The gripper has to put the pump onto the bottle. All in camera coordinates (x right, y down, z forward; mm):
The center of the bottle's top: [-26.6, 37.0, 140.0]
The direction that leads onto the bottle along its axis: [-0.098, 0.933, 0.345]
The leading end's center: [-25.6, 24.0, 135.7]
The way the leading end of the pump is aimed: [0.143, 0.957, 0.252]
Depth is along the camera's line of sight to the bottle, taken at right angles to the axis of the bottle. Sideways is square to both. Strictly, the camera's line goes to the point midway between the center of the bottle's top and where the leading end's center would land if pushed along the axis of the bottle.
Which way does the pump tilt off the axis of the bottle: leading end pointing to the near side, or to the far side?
Near side
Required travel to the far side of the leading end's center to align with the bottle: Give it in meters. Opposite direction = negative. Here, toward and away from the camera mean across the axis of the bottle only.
-0.0005
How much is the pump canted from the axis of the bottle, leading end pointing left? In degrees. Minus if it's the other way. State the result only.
-13
